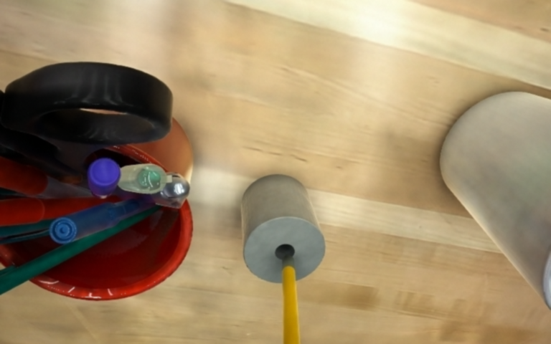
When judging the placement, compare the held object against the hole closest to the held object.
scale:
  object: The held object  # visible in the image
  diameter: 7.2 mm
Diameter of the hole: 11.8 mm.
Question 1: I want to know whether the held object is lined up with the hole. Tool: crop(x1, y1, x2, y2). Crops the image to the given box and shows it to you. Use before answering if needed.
crop(250, 230, 350, 330)
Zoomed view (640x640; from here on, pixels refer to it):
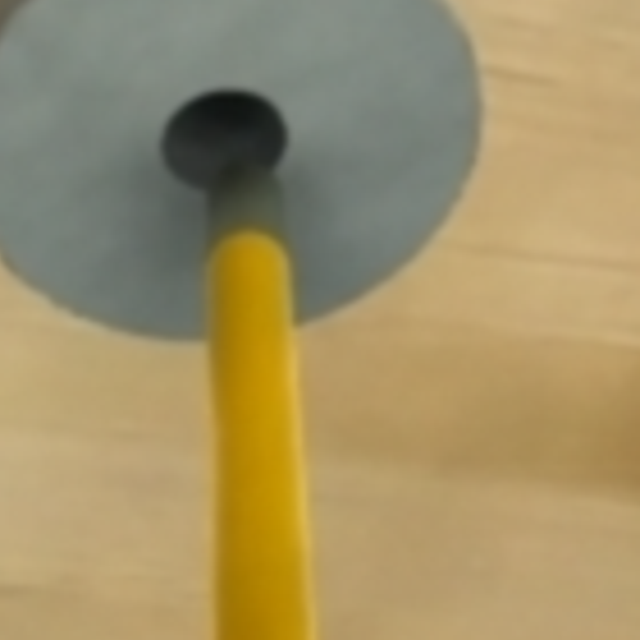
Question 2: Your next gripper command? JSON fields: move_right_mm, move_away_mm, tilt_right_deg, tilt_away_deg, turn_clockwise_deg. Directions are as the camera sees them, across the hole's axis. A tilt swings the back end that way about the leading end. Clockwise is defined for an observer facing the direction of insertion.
{"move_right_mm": -1.1, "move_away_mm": -4.0, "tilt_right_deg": 4, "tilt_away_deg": 12, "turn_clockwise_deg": 0}
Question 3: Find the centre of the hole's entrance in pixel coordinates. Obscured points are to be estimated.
[224, 141]
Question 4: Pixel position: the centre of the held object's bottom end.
[244, 186]
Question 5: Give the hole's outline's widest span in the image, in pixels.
127 px
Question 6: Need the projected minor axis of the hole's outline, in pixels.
101 px
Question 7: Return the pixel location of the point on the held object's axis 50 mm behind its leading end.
[257, 512]
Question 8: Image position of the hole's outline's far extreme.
[234, 190]
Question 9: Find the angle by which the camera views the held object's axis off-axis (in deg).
28 degrees
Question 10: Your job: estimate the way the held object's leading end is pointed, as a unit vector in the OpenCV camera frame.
[0.01, -0.27, 0.96]
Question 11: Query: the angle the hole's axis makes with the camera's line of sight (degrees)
39 degrees
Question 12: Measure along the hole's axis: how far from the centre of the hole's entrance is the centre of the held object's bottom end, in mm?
2.0 mm
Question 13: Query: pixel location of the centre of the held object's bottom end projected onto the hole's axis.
[226, 155]
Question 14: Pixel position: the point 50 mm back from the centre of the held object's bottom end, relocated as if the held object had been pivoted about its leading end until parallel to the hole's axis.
[331, 614]
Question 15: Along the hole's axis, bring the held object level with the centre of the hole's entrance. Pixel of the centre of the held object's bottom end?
[242, 172]
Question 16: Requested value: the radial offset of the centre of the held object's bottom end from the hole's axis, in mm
4.1 mm
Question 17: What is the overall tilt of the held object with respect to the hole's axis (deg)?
13 degrees
